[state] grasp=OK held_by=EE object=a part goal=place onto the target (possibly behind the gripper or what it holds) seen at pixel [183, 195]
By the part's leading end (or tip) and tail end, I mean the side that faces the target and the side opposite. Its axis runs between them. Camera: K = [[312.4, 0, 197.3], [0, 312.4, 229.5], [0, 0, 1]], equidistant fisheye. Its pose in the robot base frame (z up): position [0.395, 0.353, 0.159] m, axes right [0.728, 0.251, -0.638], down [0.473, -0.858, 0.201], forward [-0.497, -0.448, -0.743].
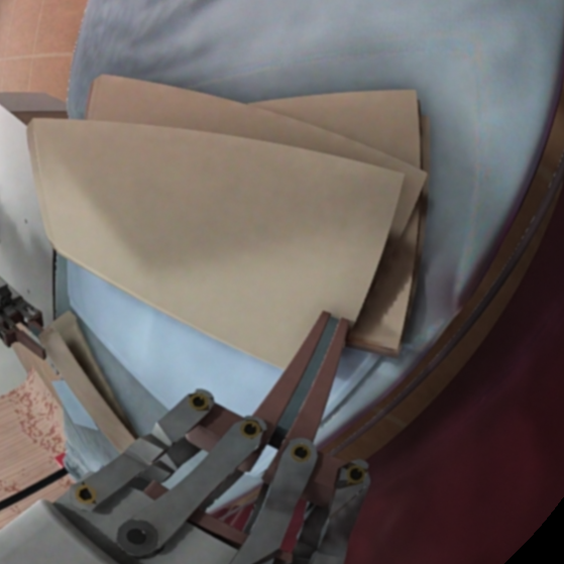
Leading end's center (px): (143,227)
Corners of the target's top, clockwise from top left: (98,80), (411,174), (310,370), (82,208)
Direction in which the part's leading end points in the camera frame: [0.56, -0.41, 0.72]
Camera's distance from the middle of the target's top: 19.0 cm
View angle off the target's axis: 43°
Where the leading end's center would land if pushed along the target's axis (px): (174,219)
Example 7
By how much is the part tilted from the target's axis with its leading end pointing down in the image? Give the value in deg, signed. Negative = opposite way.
-13
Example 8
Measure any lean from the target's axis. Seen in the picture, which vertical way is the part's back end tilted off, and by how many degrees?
Down, 13°
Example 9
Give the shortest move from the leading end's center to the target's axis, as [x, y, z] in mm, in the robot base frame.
[1.9, 17.8, 0.0]
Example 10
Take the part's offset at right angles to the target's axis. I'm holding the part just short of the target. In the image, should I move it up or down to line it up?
up
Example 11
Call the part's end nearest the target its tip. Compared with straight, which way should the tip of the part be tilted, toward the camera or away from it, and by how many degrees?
Toward the camera, 2°
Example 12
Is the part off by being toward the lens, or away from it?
Away from the lens, 12 mm.
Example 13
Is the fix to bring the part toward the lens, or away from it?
Toward the lens, 12 mm.
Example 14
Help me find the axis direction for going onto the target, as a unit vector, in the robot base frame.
[0.00, 0.00, -1.00]
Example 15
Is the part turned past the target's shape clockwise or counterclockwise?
counterclockwise
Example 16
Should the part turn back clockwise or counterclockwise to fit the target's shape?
clockwise
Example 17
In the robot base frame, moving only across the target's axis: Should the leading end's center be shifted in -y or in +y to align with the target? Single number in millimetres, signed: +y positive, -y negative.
18
